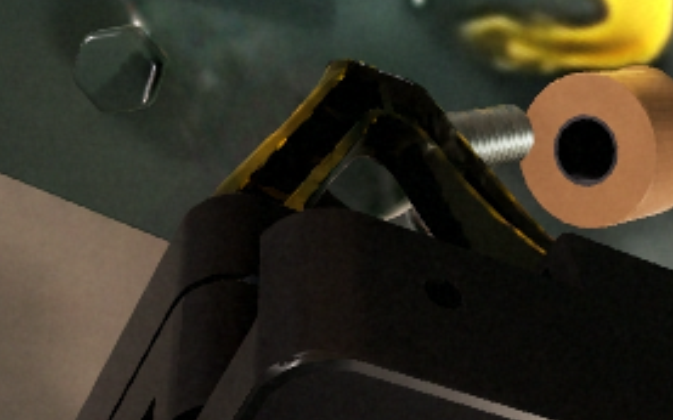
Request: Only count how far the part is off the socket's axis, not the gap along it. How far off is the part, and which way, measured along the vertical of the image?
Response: 4 mm toward the top

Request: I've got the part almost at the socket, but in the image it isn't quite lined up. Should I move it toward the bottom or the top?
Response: bottom

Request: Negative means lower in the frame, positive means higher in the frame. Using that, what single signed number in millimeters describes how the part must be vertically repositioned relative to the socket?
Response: -4 mm

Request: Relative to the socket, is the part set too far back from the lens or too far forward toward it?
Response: Too far forward toward the lens, 2 mm.

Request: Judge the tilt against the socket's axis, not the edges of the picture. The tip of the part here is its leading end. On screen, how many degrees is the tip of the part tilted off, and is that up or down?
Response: 2°, up

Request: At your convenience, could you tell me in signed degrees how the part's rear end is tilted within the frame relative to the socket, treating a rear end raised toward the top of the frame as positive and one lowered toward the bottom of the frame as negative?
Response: -2°

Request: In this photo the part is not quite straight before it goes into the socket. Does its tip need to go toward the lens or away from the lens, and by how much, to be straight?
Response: Away from the lens, 5°

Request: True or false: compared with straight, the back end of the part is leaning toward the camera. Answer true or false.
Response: false
